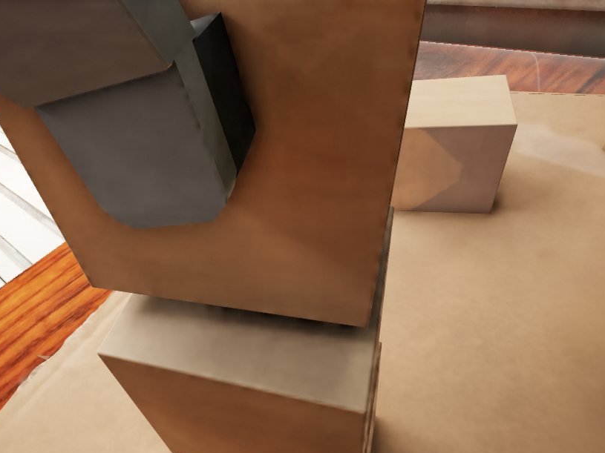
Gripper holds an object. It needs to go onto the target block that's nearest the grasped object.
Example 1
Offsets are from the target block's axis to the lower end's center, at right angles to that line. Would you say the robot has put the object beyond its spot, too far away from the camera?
Yes
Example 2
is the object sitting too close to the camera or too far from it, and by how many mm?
too far from the camera, 13 mm
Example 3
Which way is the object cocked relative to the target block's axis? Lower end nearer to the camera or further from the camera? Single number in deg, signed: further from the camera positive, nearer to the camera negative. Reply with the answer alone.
1
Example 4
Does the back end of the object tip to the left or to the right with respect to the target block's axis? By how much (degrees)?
Right, 3°
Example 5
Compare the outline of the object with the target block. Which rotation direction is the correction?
Clockwise
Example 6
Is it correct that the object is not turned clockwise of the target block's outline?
Yes
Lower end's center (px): (250, 218)
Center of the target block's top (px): (254, 274)
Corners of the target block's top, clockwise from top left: (189, 194), (396, 203), (368, 414), (92, 355)
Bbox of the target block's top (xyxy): [92, 194, 396, 414]
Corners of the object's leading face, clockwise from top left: (179, 151), (385, 158), (368, 329), (91, 288)
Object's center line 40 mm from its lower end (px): (229, 46)
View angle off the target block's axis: 44°
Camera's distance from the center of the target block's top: 10.2 cm
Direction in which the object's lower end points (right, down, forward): [0.14, 0.66, 0.74]
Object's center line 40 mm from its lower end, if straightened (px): (216, 48)
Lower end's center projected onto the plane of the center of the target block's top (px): (254, 237)
